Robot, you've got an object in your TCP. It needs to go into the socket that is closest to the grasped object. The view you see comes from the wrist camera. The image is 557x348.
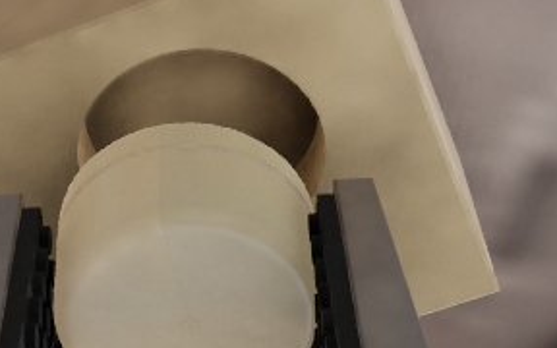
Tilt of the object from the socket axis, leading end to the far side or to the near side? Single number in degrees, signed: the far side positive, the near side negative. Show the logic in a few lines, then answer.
Leading end at (187, 226)
10 mm back along its center line: (187, 281)
If it were straight, that would be at (187, 281)
The difference has a component of 0.2 px to the far side
At about 6.93 px/mm, that's 0.2 / 6.93 = 0.0 mm
Its rear end leans asin(0.0 / 10) = 0° that way
Answer: 0
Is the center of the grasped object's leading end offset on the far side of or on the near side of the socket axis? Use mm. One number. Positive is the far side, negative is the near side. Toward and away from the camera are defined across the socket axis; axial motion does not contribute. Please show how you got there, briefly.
Leading end at (187, 226), socket at (202, 156)
Gap along the axis ≈ 11.0 mm
Pushed straight in, it lands at (187, 172)
Its miss has a component of 16.3 px to the far side
Scale that way ≈ 6.57 px/mm
Offset = 16.3 / 6.57 = 2.5 mm
Answer: 2.5
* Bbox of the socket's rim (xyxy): [78, 48, 326, 253]
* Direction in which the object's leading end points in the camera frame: [-0.03, -0.52, 0.85]
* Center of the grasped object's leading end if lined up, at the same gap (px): (202, 209)
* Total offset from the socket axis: 3.0 mm
